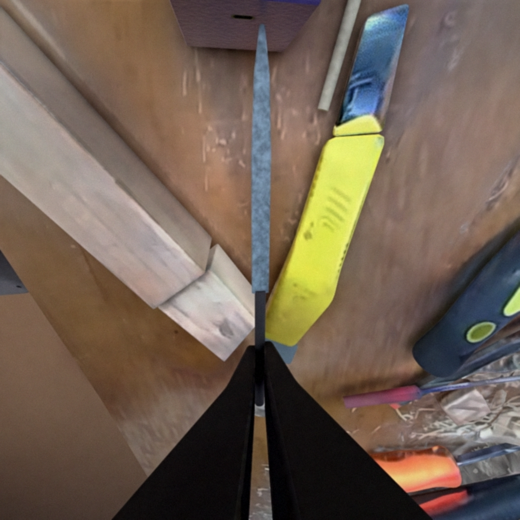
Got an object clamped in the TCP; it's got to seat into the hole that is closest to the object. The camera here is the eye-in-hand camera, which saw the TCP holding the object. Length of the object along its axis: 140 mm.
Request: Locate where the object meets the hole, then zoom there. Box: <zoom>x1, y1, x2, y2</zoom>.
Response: <zoom>220, 10, 370, 160</zoom>
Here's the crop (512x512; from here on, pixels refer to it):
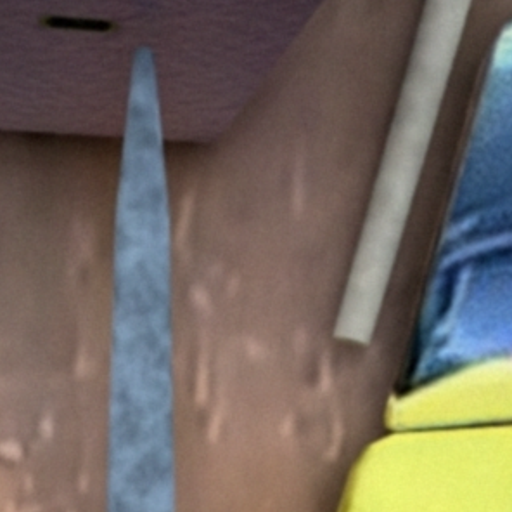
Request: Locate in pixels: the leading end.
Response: [143, 53]
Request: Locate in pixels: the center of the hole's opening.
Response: [78, 24]
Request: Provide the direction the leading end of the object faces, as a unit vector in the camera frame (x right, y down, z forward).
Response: [0.00, -0.96, -0.29]
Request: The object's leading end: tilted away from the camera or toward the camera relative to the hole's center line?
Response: Away
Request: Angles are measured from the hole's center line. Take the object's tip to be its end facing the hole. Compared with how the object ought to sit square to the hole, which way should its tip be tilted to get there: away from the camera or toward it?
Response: Toward it
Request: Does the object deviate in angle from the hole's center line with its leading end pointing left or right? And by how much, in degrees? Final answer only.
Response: 0 degrees
